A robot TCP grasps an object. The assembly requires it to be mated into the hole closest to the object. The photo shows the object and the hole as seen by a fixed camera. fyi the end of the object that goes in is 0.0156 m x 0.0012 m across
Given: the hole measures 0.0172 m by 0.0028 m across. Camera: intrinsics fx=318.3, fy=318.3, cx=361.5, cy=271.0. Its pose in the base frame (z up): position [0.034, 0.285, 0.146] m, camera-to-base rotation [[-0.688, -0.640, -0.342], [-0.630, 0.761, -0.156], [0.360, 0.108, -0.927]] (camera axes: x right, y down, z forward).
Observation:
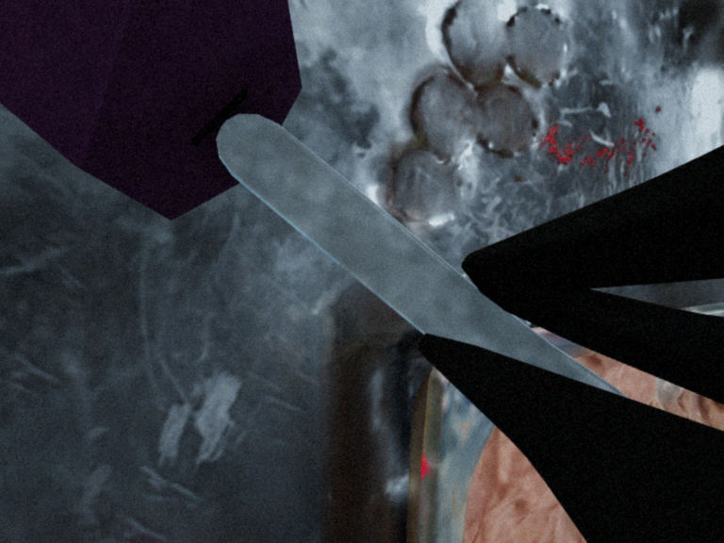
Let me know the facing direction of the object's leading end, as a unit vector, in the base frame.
[0.92, -0.01, -0.39]

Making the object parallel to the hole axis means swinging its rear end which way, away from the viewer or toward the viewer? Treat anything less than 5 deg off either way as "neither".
neither

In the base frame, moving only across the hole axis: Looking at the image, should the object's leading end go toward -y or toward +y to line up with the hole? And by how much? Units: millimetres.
0 mm

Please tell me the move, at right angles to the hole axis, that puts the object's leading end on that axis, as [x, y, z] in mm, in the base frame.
[0.8, 0.0, 2.0]

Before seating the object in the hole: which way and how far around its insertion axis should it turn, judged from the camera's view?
clockwise 5°

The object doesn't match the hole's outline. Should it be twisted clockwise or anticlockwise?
clockwise

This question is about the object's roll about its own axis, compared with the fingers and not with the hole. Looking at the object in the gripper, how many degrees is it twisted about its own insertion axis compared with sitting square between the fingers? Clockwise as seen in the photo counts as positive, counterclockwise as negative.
-8°

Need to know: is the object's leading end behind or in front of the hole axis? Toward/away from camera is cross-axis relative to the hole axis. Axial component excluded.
behind

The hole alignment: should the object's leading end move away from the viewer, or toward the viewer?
toward

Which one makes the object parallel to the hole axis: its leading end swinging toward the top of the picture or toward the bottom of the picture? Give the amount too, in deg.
0 deg

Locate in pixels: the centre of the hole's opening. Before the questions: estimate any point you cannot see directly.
(220, 117)

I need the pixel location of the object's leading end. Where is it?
(225, 124)

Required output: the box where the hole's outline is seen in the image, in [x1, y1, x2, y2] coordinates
[189, 86, 249, 148]

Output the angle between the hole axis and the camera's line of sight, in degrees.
55 deg

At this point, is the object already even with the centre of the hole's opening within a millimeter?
yes

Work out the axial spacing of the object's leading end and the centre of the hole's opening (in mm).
0 mm

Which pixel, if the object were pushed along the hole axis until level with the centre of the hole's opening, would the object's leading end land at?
(223, 123)

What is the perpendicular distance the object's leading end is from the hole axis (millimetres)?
2 mm
